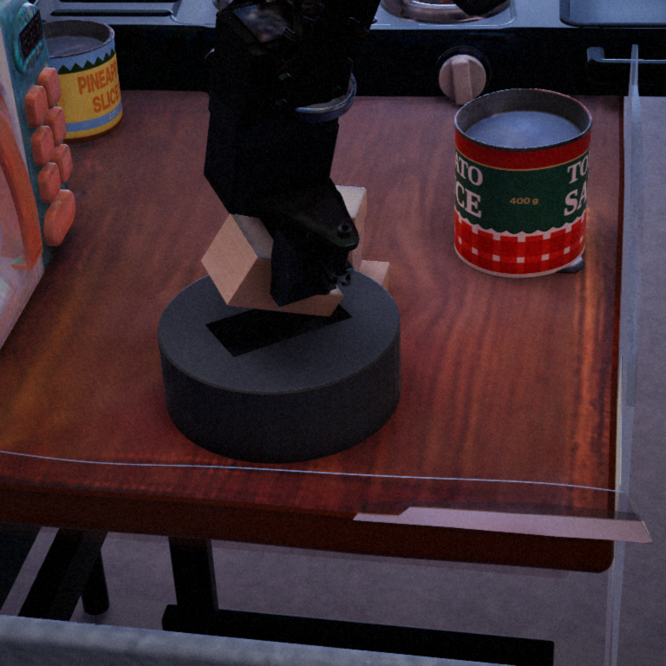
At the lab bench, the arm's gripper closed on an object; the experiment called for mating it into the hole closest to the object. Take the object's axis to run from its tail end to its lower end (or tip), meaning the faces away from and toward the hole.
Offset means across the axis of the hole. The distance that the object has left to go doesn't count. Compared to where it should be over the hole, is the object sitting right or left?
left
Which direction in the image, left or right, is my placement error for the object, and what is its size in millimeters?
Left, 4.8 mm
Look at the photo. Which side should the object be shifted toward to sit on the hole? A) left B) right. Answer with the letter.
B
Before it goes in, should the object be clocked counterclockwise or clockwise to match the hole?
clockwise
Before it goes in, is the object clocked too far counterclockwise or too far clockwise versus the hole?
counterclockwise
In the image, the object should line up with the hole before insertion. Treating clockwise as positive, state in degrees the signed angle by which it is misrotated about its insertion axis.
-2.1°
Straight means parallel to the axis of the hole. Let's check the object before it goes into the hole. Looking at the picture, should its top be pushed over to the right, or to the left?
Left
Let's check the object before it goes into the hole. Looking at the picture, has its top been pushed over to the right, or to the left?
Right
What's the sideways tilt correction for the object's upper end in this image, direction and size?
Left, 32.2°
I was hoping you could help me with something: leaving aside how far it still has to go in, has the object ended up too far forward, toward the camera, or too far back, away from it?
forward
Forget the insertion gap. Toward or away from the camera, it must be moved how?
Away from the camera
